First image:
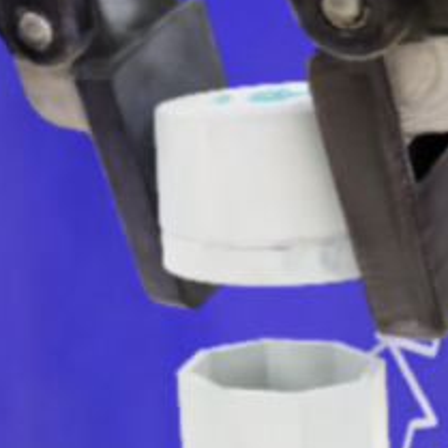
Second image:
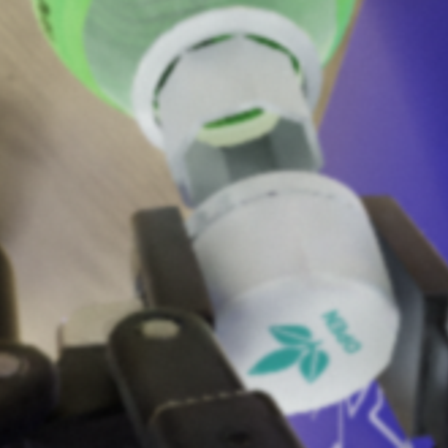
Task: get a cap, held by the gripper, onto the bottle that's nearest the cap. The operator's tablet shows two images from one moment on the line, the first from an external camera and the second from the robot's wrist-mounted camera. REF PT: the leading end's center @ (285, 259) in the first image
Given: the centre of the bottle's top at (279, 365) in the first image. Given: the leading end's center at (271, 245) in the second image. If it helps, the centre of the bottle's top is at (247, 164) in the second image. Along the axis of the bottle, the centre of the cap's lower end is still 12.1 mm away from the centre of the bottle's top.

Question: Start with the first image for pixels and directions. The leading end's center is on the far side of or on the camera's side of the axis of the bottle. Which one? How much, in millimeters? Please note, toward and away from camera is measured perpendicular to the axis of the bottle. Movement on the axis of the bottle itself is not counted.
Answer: 6.0 mm to the far side
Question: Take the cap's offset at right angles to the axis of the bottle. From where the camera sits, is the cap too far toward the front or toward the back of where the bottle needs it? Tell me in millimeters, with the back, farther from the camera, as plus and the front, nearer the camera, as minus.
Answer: +6.0 mm
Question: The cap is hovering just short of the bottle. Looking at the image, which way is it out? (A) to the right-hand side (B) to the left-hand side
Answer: A
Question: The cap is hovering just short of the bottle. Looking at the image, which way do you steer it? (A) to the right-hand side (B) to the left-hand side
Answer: B
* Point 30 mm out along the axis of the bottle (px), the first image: (266, 124)
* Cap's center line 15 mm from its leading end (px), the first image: (277, 141)
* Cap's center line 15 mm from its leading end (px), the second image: (290, 320)
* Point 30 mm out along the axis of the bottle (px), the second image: (283, 309)
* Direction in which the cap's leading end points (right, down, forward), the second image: [-0.03, -0.60, 0.80]
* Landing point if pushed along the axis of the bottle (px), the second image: (257, 192)
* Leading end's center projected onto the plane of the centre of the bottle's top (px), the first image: (290, 351)
